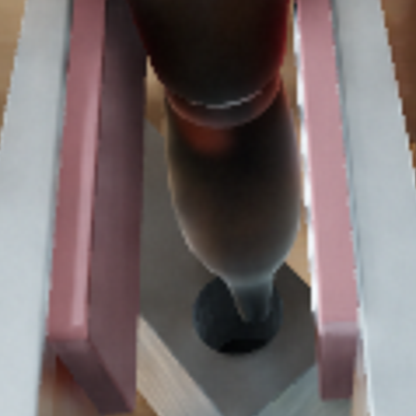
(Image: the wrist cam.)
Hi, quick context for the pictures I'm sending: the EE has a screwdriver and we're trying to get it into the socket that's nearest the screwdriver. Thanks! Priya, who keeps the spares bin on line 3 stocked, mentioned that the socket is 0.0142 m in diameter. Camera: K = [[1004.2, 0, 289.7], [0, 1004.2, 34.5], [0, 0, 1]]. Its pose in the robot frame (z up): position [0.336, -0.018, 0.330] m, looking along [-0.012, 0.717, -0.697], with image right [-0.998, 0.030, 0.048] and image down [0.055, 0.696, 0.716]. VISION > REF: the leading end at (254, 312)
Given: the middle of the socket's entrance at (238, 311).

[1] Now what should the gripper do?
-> Tilt the screwdriver's rear end 2.9° to the far side, pivoting on its leading end. Move the screwdriver 0.003 m left. Then slide it straight in.
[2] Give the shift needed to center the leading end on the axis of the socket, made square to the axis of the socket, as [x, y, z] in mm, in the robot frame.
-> [2.6, 0.0, -0.3]
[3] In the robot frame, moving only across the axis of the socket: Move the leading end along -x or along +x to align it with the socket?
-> +x
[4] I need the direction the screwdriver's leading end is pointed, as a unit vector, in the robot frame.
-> [-0.01, 1.00, -0.05]
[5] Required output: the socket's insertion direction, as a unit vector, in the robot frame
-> [0.00, 1.00, 0.00]
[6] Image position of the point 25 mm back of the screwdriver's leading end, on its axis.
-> (243, 229)
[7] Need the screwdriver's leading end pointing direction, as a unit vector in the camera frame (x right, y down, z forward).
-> [0.03, 0.66, 0.75]
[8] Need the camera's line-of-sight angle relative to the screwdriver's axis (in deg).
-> 26.0
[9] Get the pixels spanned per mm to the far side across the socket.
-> 5.9
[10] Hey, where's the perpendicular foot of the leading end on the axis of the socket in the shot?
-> (238, 311)
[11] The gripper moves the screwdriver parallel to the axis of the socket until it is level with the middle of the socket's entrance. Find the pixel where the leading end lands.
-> (254, 312)
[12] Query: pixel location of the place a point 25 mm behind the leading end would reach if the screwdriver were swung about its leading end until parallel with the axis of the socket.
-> (244, 221)
